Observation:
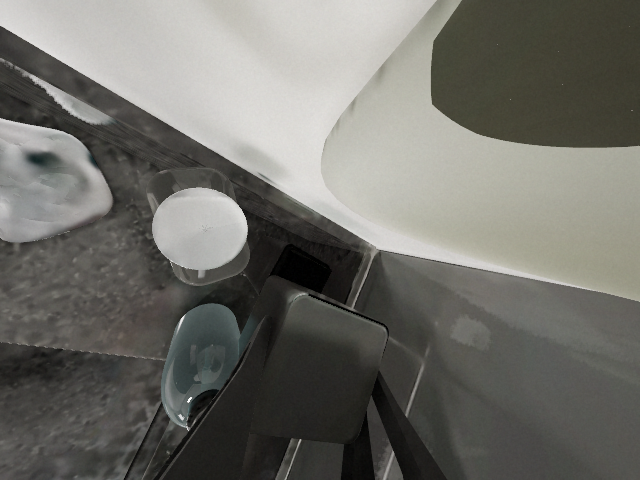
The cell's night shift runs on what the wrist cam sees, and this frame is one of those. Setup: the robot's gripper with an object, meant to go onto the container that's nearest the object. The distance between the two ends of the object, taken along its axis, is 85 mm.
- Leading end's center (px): [287, 320]
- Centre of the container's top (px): [301, 283]
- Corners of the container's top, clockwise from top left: [292, 246], [332, 269], [308, 316], [263, 298]
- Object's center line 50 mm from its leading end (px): [306, 343]
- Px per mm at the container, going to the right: 0.8
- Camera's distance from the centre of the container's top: 22.6 cm
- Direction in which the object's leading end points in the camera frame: [-0.40, 0.06, 0.92]
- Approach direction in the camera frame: [-0.49, -0.10, 0.87]
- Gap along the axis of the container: 30.5 mm
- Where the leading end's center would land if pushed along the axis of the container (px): [277, 307]
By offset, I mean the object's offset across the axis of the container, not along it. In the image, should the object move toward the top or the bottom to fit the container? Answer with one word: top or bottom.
top
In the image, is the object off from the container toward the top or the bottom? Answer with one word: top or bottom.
bottom
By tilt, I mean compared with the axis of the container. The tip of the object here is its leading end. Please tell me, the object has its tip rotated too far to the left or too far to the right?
Too far to the right.
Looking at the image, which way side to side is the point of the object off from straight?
Right
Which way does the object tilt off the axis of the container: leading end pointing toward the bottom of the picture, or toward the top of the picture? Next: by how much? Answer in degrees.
Down, 9°
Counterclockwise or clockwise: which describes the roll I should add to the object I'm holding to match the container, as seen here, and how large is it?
Clockwise, 3°.
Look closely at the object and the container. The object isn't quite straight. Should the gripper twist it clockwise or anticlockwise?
clockwise
